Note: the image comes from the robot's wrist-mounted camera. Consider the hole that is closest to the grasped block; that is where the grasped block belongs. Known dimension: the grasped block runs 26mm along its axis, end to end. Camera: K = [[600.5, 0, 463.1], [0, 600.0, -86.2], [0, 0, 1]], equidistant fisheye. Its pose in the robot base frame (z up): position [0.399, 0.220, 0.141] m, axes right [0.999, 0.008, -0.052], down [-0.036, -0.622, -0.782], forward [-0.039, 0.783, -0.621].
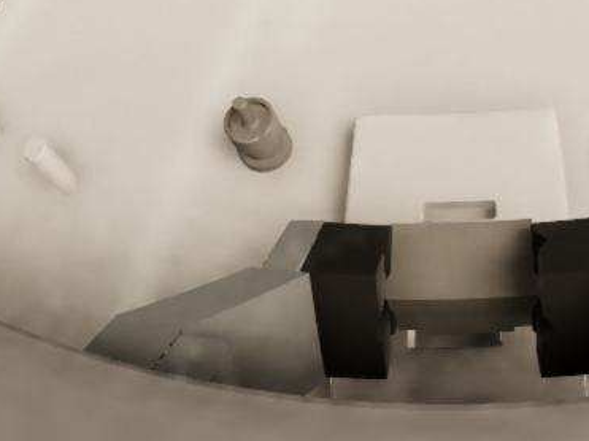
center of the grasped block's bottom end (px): (465, 312)
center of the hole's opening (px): (454, 325)
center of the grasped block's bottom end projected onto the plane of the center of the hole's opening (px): (469, 331)
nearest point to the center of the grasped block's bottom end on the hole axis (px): (447, 305)
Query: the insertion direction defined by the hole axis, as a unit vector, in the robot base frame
[0.00, 0.00, -1.00]
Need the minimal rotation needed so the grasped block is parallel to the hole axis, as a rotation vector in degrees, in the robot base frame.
[4, -2, 0]
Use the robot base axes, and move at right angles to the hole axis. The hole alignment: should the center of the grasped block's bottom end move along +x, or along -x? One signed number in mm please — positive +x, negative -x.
-3.1
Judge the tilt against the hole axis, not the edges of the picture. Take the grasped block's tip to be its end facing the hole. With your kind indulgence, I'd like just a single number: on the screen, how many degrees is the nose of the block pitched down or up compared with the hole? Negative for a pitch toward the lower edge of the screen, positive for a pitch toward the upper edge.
-4°
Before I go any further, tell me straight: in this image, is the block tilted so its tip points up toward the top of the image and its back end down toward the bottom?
No
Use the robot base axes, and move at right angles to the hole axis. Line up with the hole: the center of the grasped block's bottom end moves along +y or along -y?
+y
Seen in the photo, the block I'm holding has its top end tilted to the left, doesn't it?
No
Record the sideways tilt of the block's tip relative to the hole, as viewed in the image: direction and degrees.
Left, 2°
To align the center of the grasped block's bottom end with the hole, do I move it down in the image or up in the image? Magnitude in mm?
up, 1.4 mm
